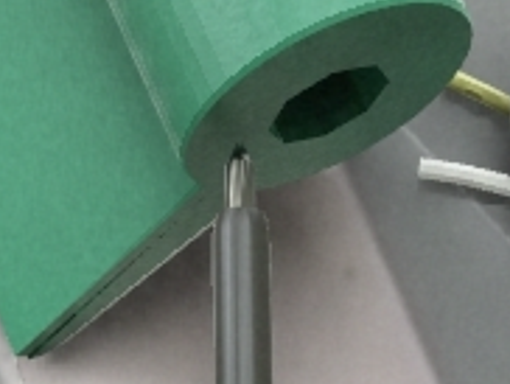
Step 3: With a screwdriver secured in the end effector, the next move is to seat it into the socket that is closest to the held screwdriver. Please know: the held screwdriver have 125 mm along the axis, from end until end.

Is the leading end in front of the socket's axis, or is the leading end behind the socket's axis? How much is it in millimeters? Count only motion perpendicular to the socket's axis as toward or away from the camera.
In front, 3.7 mm
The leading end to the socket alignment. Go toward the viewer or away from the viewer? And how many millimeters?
Away, 3.7 mm
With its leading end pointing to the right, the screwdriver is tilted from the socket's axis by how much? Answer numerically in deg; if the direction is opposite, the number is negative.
+22
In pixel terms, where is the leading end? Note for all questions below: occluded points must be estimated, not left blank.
(239,138)
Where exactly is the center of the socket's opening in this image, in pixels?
(328,105)
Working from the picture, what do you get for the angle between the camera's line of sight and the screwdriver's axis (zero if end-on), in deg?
65 degrees
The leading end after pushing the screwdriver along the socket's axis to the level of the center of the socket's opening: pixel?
(238,134)
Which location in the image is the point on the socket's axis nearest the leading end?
(330,109)
